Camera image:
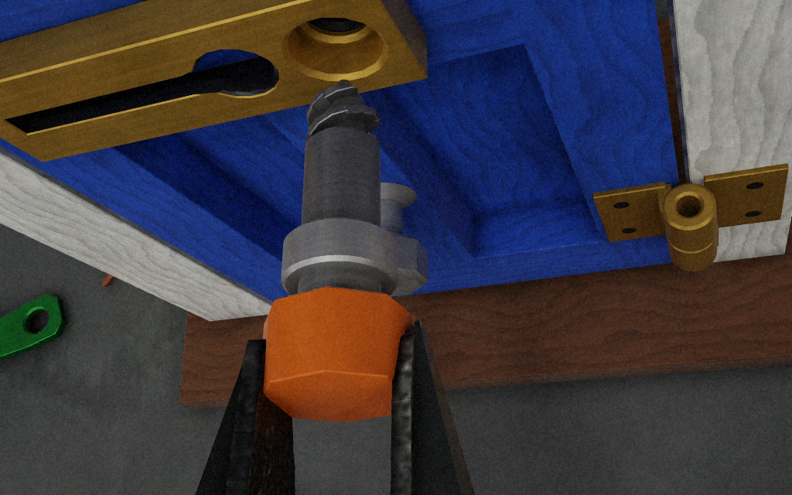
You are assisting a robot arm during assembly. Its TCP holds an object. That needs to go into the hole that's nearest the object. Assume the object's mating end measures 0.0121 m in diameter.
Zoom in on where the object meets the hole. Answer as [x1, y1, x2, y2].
[170, 0, 660, 490]
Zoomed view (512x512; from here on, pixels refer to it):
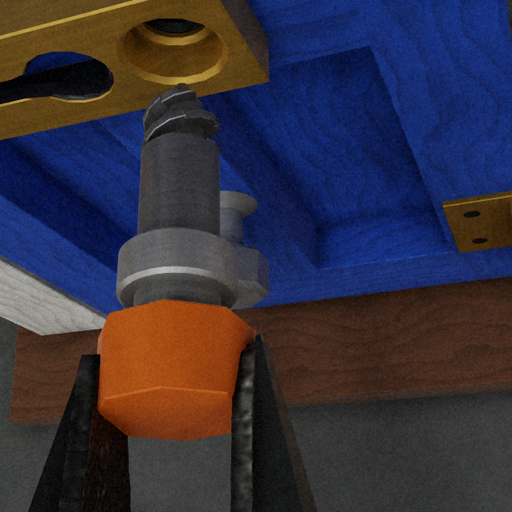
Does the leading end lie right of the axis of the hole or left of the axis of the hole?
Right
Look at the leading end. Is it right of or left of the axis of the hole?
Right
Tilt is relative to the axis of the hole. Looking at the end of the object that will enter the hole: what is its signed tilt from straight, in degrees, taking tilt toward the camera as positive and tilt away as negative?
-7°
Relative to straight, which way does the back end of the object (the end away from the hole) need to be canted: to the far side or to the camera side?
Far side
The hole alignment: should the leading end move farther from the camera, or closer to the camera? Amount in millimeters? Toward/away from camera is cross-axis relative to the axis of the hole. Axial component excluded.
Farther, 9.5 mm
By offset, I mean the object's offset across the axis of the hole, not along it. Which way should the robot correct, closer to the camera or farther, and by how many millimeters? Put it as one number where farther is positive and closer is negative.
+9.5 mm
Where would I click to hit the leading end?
x=182, y=86
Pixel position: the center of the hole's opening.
x=172, y=51
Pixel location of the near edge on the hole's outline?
x=173, y=19
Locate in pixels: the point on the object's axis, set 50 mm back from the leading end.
x=175, y=379
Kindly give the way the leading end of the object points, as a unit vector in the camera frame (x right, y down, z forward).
[-0.01, -0.87, 0.48]
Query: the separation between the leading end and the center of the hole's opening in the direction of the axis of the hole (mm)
13.2 mm
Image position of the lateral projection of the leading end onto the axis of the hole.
x=170, y=116
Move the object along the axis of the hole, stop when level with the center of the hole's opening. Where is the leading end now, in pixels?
x=183, y=18
